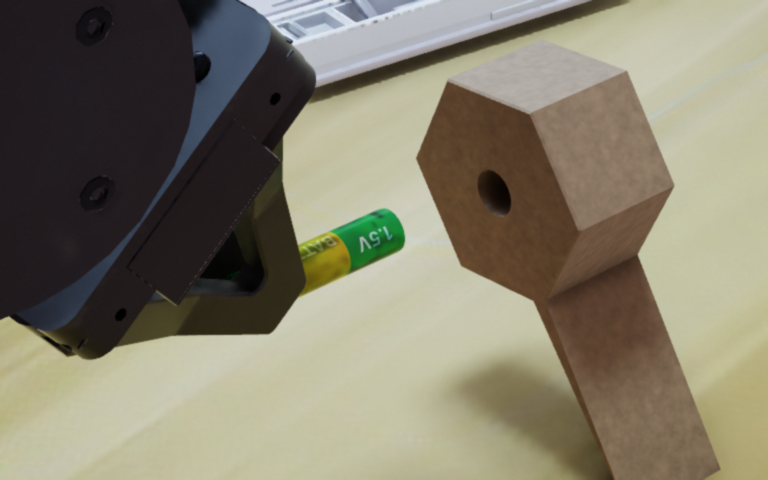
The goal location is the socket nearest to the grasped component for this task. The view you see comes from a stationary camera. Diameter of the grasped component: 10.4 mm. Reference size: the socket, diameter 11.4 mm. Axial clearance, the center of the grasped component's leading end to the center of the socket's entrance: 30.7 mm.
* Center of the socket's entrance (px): [494, 193]
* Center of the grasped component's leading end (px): [391, 229]
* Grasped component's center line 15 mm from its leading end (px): [339, 252]
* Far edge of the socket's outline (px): [481, 199]
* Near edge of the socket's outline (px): [507, 187]
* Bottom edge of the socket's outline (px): [504, 216]
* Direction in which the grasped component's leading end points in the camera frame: [0.75, -0.34, 0.56]
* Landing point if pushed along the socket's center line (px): [494, 182]
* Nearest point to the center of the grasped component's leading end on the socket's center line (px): [391, 240]
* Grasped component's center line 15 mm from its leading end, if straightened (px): [338, 253]
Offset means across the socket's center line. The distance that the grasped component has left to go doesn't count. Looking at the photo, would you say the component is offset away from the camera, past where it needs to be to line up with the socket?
No
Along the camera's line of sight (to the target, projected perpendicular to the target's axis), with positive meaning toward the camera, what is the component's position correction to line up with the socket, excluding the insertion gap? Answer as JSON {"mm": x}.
{"mm": -1.8}
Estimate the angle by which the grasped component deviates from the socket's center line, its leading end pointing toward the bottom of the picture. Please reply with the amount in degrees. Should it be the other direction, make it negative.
0
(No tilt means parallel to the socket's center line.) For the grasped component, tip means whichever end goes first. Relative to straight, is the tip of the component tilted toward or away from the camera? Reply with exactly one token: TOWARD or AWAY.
AWAY
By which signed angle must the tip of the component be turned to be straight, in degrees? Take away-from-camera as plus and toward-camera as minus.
-2°
